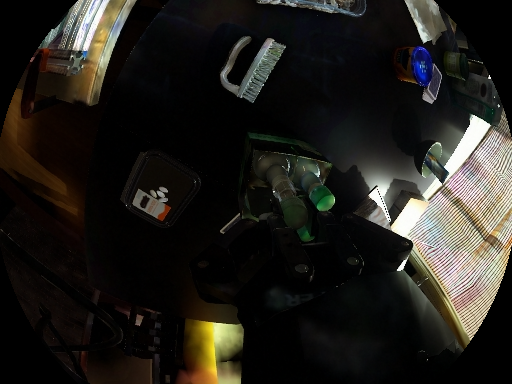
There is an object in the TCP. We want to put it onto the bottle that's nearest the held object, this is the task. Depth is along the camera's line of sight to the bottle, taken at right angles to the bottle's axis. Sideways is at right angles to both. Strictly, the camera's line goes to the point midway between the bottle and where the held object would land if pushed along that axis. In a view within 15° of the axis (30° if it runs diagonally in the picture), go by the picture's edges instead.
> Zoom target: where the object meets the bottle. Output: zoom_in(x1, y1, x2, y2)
zoom_in(260, 160, 360, 260)
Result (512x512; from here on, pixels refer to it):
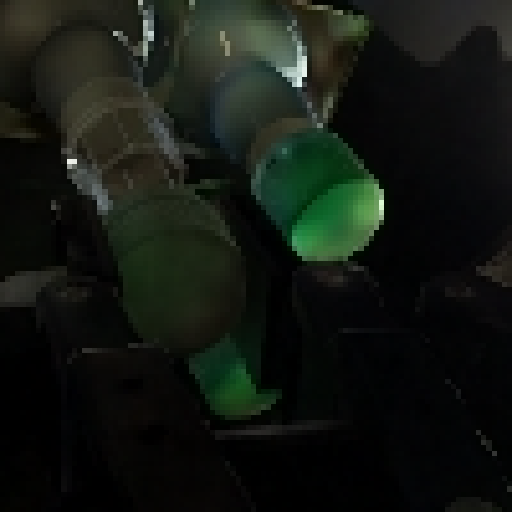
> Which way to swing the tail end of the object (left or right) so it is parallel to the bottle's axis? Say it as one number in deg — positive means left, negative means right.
-1
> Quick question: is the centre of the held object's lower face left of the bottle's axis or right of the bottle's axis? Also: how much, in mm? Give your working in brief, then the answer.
Leading end at (157, 247), bottle at (139, 185)
Gap along the axis ≈ 17.8 mm
Pushed straight on, it lands at (129, 189)
Its miss has a component of 10.5 px left
Scale that way ≈ 5.02 px/mm
Offset = 10.5 / 5.02 = 2.1 mm
Answer: left, 2.1 mm
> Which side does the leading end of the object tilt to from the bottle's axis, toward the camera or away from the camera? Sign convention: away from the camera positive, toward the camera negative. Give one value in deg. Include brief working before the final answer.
If it were straight, the object would be seen about 45° from end-on
It's seen about 28° from end-on
Its tail end leans 45 - 28 = 17° toward the camera, so its leading end points away from the camera
Answer: 17
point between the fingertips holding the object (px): (152, 244)
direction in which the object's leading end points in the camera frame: [-0.01, -0.34, 0.94]
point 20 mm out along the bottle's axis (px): (171, 250)
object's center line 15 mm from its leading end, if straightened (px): (183, 303)
